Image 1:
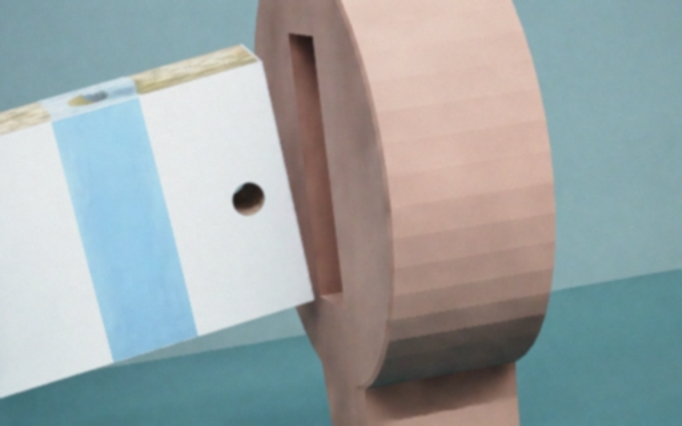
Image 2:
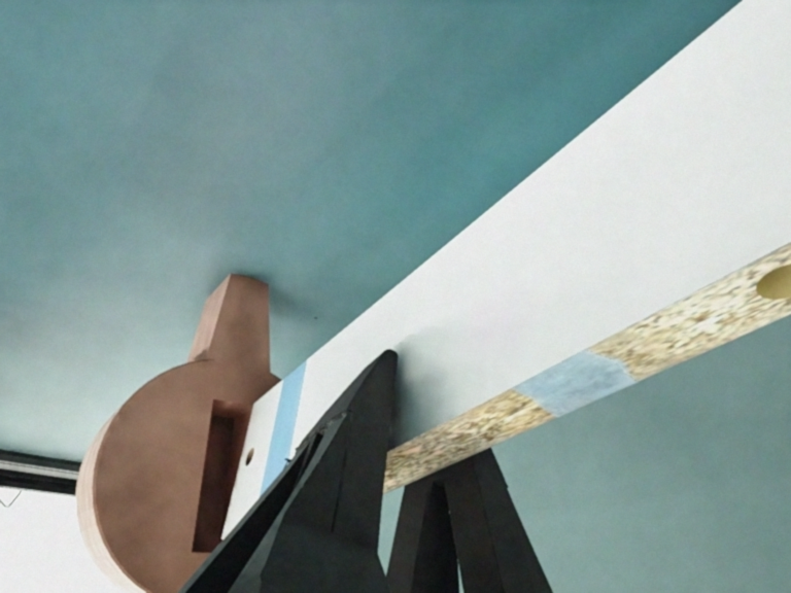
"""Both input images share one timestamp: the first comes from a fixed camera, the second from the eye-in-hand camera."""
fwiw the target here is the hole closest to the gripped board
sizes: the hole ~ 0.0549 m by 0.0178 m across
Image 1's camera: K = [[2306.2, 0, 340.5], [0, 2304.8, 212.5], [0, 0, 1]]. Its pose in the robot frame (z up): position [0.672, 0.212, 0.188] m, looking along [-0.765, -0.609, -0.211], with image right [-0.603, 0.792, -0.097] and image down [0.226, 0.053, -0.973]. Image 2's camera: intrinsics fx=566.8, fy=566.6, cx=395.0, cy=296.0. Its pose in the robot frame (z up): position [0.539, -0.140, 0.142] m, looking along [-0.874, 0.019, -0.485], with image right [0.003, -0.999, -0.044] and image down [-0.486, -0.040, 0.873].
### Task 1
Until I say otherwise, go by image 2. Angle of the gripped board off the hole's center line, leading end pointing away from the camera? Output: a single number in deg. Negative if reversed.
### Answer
-5
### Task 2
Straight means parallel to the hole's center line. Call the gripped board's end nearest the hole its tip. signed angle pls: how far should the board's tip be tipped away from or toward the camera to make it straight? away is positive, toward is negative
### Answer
+5°
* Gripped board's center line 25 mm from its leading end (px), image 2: [289, 451]
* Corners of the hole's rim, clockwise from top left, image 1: [288, 32], [312, 36], [345, 309], [319, 296]
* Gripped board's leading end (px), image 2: [257, 471]
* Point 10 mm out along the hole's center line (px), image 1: [268, 177]
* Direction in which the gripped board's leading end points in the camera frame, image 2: [-0.60, 0.48, 0.64]
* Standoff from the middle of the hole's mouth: 5.2 mm
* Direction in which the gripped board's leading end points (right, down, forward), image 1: [0.93, -0.28, 0.22]
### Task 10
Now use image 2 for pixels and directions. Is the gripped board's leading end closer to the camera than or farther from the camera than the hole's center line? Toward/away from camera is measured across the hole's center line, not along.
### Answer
Farther
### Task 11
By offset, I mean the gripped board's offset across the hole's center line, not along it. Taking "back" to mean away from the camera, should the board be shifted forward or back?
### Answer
forward
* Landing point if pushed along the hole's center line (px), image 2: [252, 473]
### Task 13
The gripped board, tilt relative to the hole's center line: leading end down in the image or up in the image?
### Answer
Down
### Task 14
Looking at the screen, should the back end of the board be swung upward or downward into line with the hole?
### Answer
downward
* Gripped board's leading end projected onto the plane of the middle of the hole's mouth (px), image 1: [302, 168]
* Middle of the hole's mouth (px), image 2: [226, 473]
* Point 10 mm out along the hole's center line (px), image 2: [236, 469]
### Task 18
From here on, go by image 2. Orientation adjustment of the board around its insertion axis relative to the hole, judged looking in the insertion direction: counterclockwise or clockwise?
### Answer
counterclockwise
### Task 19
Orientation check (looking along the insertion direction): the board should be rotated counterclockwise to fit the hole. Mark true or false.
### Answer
True
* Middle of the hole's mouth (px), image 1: [316, 169]
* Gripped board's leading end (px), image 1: [278, 172]
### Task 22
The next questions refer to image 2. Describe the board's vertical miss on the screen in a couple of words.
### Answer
Too far down
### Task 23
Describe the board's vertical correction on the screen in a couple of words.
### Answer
Move it up
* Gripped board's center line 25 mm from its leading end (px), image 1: [162, 206]
